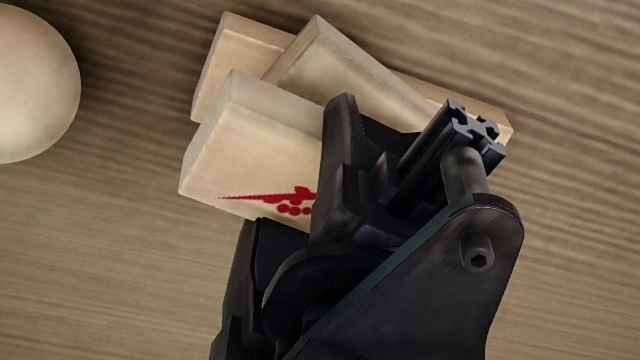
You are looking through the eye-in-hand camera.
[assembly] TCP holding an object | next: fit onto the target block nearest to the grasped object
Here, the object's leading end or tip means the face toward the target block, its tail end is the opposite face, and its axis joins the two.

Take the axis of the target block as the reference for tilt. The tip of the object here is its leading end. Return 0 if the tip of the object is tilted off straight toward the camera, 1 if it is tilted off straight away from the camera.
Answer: 0
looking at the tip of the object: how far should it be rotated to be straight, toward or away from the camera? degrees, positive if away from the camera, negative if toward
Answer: +6°
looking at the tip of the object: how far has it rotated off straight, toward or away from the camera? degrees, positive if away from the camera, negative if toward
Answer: -6°
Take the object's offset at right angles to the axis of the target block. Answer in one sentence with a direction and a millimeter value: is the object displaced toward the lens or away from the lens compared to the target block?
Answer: It is displaced 5.3 mm toward the lens.
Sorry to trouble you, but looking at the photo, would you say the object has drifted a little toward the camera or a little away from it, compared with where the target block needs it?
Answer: toward
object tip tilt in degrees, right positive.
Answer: 3
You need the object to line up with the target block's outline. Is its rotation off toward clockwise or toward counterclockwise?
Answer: It's off toward counterclockwise.
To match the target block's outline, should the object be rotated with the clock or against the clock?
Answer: with
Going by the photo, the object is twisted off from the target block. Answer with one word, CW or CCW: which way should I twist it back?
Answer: CW
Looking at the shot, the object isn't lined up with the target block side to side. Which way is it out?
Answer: Left
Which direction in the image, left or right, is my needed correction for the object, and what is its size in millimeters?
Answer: Right, 13.8 mm
